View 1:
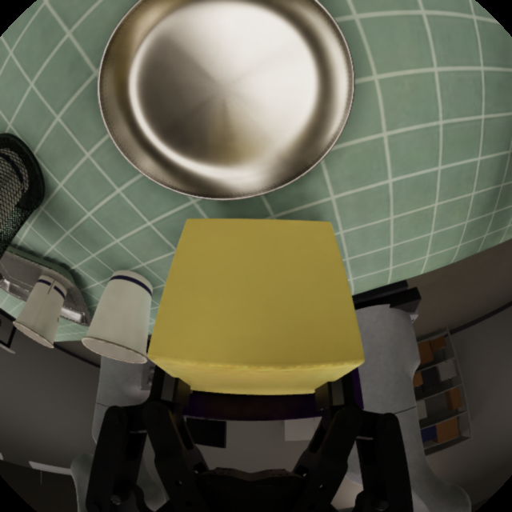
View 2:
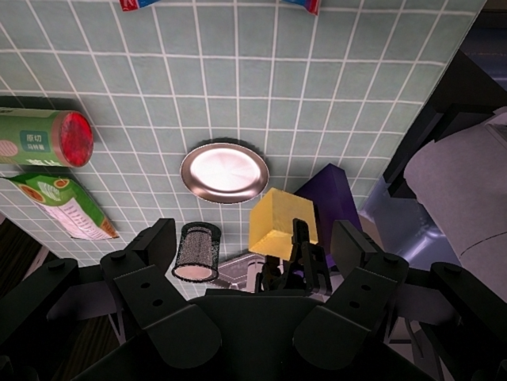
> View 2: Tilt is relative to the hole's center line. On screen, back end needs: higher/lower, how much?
Higher, 2°
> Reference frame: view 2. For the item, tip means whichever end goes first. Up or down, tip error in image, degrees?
Up 2°
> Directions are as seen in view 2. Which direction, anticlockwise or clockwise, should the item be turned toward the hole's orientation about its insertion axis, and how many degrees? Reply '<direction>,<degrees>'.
anticlockwise,2
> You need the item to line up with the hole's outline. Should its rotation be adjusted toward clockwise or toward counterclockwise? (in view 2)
It should be adjusted toward counterclockwise.
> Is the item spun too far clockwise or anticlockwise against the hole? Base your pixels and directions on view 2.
clockwise
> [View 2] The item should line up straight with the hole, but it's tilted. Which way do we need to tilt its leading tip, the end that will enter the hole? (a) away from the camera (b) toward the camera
a
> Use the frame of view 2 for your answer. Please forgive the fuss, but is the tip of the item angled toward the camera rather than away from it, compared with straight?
Yes
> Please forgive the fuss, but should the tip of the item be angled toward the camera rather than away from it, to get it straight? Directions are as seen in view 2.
No
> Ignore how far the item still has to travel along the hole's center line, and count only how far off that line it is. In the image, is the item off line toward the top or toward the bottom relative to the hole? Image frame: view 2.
Toward the top
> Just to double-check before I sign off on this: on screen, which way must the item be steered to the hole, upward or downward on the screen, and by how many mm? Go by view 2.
Downward, 1.5 mm
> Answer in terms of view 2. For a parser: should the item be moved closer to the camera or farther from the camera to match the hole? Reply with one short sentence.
It should be moved farther from the camera.
